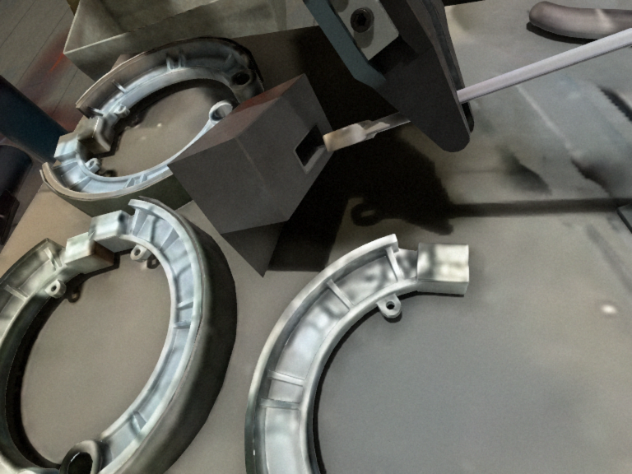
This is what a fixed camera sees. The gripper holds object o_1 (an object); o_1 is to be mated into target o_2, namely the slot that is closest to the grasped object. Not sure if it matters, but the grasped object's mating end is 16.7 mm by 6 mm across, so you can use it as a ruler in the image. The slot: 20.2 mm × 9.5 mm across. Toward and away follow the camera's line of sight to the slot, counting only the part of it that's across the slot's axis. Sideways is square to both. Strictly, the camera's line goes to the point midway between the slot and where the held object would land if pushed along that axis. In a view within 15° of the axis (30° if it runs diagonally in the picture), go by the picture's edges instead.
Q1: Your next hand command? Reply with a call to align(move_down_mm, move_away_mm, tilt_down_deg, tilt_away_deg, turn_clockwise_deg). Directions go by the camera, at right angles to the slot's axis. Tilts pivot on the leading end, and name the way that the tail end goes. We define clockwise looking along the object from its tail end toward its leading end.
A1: align(-0.5, 2.5, 1, 1, -21)
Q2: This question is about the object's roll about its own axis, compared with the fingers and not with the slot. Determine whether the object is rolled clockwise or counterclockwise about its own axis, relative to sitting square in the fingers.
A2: Clockwise
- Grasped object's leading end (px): x=328, y=143
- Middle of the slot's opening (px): x=311, y=147
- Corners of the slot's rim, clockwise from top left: x=315, y=123, x=326, y=145, x=307, y=172, x=294, y=149
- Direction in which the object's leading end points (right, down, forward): [-0.80, 0.14, 0.58]
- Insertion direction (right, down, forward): [-0.81, 0.13, 0.57]
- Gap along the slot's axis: 9 mm
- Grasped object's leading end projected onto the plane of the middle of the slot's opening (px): x=308, y=149
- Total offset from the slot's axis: 3 mm
